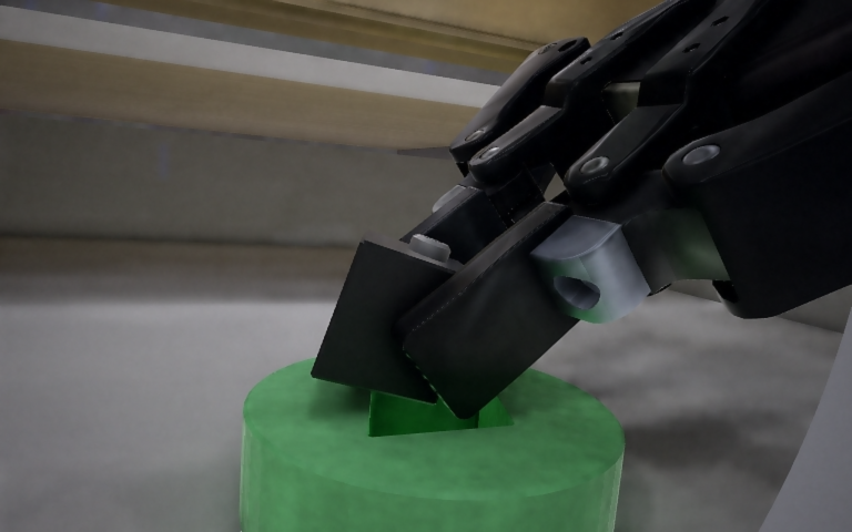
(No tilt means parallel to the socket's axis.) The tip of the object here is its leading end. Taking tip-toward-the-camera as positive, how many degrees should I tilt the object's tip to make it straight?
-2 degrees
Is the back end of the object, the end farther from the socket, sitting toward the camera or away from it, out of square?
Away from it
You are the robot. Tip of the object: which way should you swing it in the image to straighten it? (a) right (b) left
a
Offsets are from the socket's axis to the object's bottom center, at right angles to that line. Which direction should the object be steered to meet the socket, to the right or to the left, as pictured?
It should be steered to the right.
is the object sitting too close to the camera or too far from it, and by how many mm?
too far from the camera, 1.4 mm
